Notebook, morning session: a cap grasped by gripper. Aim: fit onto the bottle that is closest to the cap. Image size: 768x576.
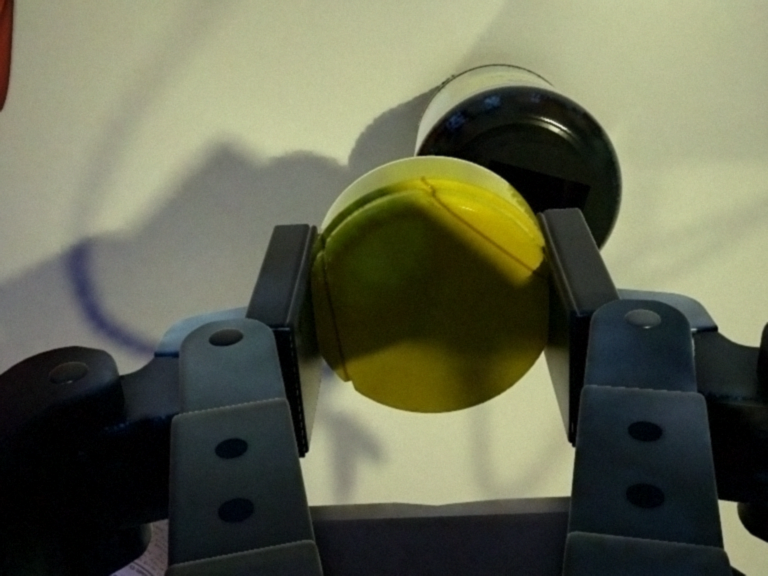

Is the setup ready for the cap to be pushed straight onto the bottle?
Not yet. Swing the cap's rear end 9 deg up in the image, pivoting on its leading end. Move the cap 19.4 mm right. Then guide it straight on.
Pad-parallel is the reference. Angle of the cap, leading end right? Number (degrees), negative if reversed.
+1
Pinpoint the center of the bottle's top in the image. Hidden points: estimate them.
(525, 222)
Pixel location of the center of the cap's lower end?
(429, 266)
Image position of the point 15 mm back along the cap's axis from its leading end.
(430, 307)
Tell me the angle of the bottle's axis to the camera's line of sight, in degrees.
14 deg
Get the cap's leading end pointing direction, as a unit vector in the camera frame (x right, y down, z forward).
[0.04, -0.45, 0.89]
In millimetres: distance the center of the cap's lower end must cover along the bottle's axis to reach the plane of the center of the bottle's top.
Hard to tell when looking along the axis: about 26 to 45 mm. A side view would settle it.
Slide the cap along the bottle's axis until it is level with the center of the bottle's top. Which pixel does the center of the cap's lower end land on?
(431, 222)
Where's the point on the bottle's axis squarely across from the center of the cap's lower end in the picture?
(543, 266)
